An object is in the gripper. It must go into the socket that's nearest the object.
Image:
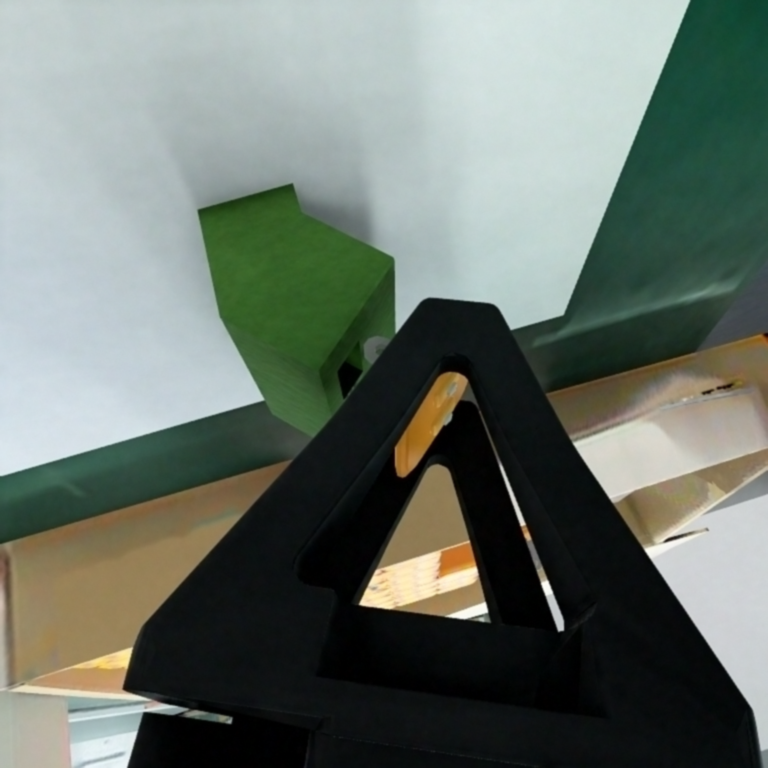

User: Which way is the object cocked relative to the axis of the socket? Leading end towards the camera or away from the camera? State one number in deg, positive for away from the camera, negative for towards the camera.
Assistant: 4.8

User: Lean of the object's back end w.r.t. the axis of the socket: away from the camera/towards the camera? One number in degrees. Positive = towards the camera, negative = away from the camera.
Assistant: 4.8

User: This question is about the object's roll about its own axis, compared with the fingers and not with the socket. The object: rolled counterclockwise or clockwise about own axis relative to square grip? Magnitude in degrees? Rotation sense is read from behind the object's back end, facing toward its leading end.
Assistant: counterclockwise, 0.6°

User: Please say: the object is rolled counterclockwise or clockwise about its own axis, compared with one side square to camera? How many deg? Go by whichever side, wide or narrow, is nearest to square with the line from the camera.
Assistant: clockwise, 28.2°

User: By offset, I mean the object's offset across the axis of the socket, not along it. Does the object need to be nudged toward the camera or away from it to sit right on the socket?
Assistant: Away from it

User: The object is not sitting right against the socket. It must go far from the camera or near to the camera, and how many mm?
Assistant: Far from the camera, by 10 mm.

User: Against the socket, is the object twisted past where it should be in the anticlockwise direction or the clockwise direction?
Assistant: clockwise

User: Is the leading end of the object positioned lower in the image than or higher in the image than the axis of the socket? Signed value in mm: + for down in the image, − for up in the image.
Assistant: -4

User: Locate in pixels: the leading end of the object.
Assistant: (367, 360)

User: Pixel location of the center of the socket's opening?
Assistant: (351, 371)

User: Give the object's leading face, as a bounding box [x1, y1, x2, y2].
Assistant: [358, 332, 374, 386]

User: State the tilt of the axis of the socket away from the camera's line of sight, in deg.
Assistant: 74.2°

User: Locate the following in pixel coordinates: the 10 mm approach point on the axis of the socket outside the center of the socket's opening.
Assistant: (388, 391)

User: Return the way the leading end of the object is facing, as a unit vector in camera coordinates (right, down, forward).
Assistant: [-0.84, -0.45, 0.30]

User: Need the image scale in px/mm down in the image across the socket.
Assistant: 4.3

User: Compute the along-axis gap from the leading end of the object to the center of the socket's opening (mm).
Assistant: 5 mm

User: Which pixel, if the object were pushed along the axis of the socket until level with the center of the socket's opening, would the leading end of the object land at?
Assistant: (348, 350)

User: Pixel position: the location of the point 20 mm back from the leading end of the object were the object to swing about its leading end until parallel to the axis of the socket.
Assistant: (449, 404)

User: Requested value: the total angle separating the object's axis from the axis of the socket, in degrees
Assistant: 4.8°

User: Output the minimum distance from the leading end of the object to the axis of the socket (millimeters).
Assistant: 11 mm
